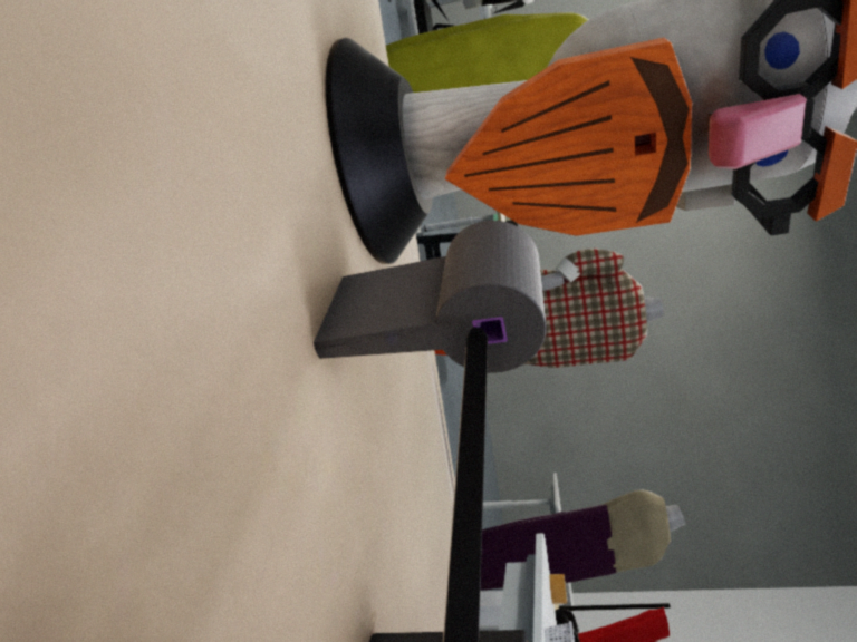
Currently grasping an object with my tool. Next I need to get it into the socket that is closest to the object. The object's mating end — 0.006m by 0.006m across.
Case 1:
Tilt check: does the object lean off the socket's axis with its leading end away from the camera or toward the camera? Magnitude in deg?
toward, 1°
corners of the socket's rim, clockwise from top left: (475, 322), (500, 319), (504, 339), (479, 342)
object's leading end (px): (477, 330)
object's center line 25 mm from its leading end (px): (474, 386)
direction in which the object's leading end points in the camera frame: [0.10, -0.59, 0.80]
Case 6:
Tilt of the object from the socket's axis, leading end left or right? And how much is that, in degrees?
0°
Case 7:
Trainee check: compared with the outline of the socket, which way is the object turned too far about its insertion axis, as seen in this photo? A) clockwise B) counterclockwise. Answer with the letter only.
A
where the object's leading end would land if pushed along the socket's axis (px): (477, 326)
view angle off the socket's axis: 36°
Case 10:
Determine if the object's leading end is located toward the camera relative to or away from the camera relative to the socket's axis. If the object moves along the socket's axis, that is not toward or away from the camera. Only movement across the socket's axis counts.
toward
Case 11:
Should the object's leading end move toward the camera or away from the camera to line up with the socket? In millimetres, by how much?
away, 1.5 mm
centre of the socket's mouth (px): (489, 331)
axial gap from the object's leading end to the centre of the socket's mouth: 2.1 mm
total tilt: 1°
